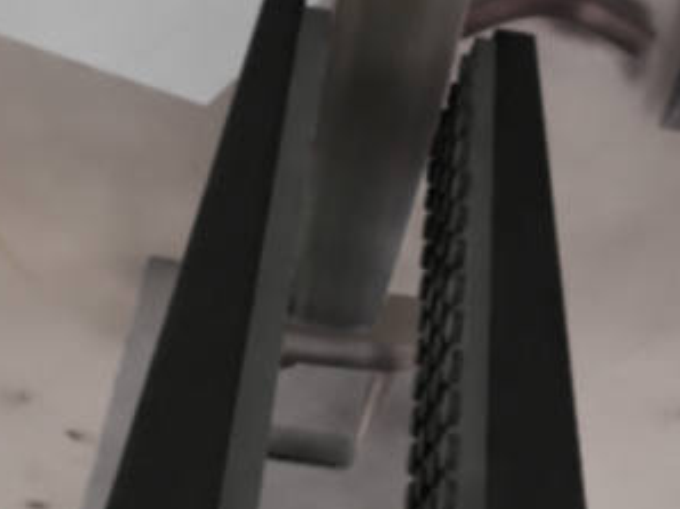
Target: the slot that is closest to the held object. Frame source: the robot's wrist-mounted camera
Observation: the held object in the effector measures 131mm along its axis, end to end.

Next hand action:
Swing the held object's rear end 7° towards the camera, pivoting on its leading end. Move the held object 2.8 mm left. Then slide it straight in.
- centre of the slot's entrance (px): [271, 442]
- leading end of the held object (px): [289, 435]
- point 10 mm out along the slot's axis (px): [277, 414]
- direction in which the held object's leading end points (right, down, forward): [-0.13, 0.72, 0.68]
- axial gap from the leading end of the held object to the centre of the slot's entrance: 3.1 mm
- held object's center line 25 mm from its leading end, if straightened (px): [309, 359]
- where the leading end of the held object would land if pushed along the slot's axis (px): [287, 444]
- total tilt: 7°
